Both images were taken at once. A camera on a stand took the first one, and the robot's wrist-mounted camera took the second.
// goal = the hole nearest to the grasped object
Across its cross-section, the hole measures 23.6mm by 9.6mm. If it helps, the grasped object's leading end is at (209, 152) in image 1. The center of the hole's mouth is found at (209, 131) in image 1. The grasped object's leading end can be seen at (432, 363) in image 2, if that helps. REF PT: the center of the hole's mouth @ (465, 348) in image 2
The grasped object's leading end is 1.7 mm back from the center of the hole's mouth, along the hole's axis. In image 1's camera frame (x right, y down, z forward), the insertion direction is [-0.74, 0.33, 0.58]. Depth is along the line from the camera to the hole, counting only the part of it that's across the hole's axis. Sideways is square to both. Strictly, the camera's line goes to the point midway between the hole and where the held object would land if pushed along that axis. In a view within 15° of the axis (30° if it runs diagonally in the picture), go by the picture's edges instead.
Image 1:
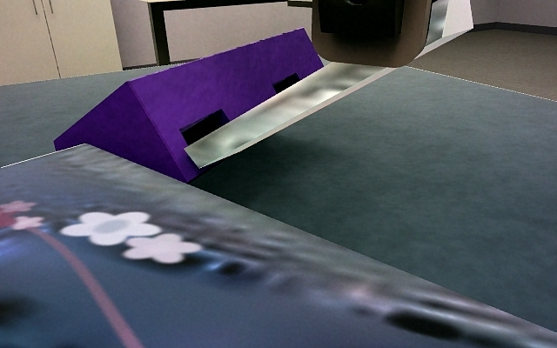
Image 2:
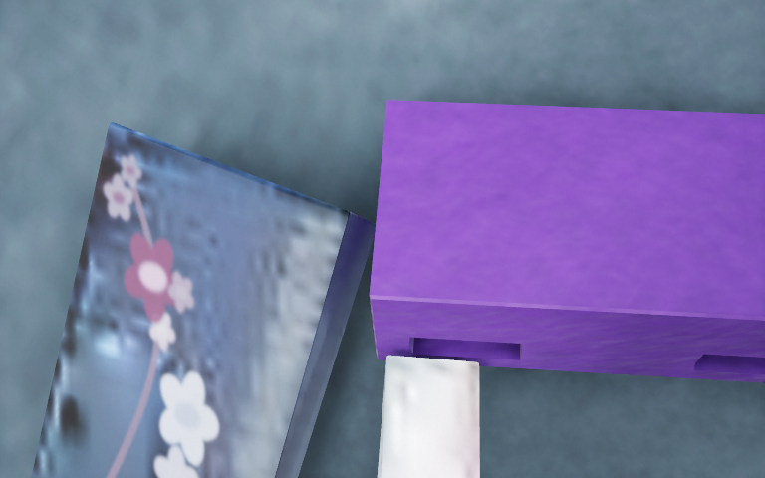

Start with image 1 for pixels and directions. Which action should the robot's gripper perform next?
Roll the grasped object 7 degrees counterclockwise, as seen from its back end. Shift the grasped object 5.7 mm up in the image and 6.7 mm away from the camera. Then guide it straight in.
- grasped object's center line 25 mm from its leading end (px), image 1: (269, 118)
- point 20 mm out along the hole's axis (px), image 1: (254, 105)
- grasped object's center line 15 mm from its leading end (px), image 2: (429, 432)
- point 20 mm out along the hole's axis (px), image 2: (462, 444)
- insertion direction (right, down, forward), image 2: [0.08, -0.88, 0.48]
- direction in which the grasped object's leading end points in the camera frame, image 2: [0.07, -0.87, 0.48]
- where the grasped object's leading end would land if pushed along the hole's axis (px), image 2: (432, 356)
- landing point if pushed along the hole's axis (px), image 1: (206, 154)
